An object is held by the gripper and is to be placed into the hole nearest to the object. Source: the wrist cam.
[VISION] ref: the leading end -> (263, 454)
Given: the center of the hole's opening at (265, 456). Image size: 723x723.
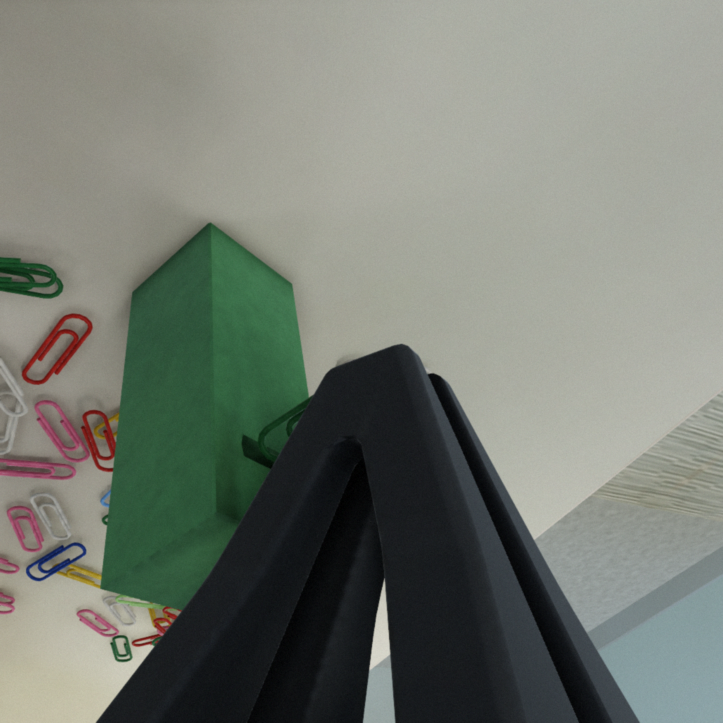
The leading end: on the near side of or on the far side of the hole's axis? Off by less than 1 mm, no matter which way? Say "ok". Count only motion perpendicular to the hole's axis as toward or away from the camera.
near side

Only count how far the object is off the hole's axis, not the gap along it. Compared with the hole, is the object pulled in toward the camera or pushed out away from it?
Pulled in

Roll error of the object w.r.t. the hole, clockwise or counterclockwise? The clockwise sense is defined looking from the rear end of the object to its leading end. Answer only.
clockwise

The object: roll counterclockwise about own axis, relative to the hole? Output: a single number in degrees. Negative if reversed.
-27
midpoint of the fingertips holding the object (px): (387, 372)
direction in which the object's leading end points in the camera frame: [-0.78, 0.52, 0.34]
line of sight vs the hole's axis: 57°
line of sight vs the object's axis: 59°
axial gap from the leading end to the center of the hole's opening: 2.5 mm
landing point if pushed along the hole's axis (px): (252, 461)
